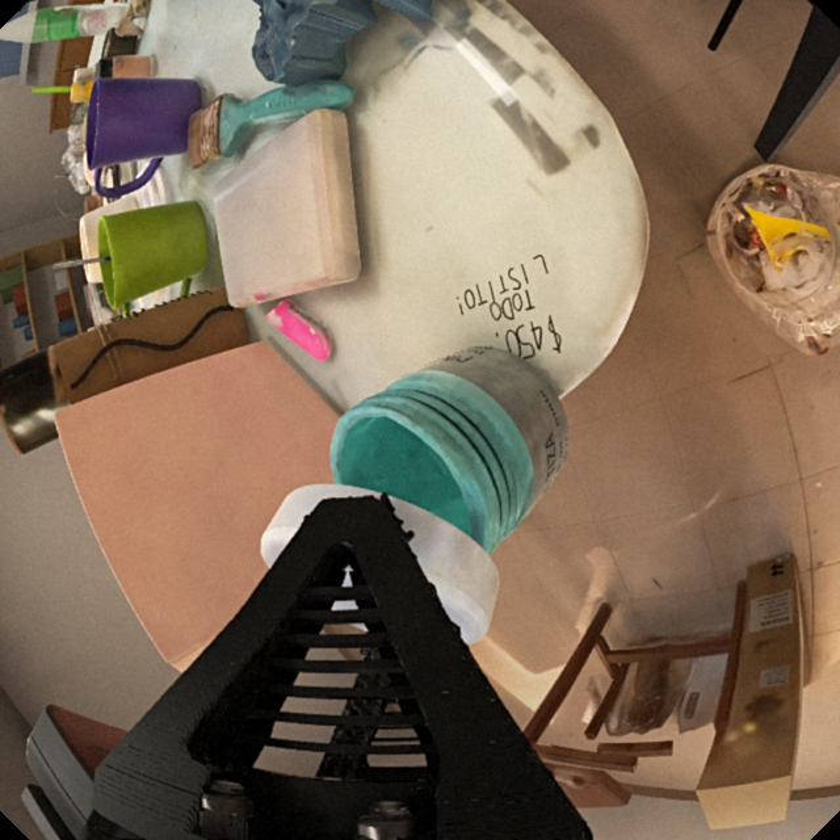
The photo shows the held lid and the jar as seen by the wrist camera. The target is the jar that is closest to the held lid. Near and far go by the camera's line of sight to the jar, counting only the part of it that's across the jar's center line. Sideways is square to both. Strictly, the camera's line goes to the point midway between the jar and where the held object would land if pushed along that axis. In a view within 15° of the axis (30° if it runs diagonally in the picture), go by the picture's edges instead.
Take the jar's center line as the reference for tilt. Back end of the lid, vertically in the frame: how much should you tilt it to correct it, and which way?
25°, up

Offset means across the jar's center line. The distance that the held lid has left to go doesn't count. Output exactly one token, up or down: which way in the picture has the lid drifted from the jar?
down

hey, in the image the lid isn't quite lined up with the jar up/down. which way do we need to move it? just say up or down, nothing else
up

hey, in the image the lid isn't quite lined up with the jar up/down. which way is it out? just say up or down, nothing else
down
